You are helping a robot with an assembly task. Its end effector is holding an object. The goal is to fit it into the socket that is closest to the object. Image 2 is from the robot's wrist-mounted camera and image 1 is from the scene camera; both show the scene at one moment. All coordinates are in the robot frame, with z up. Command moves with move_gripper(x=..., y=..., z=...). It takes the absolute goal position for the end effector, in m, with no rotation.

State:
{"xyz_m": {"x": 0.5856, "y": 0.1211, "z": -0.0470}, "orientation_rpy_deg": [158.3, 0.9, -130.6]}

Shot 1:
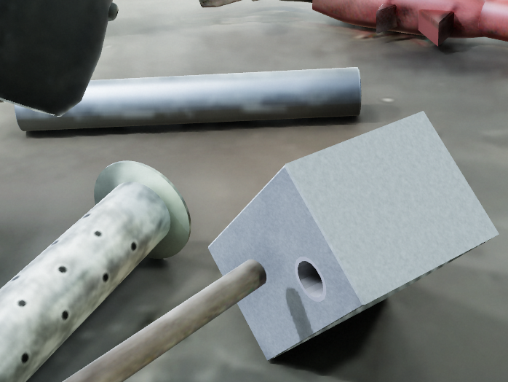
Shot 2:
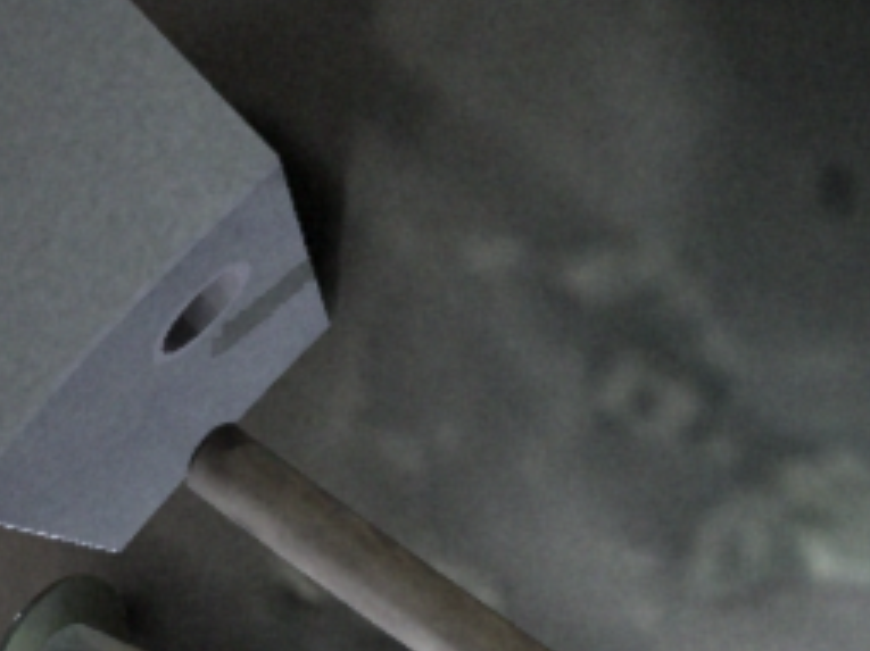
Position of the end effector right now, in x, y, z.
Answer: {"x": 0.5856, "y": 0.1211, "z": -0.0470}

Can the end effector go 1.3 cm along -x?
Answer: move_gripper(x=0.5726, y=0.1211, z=-0.0470)
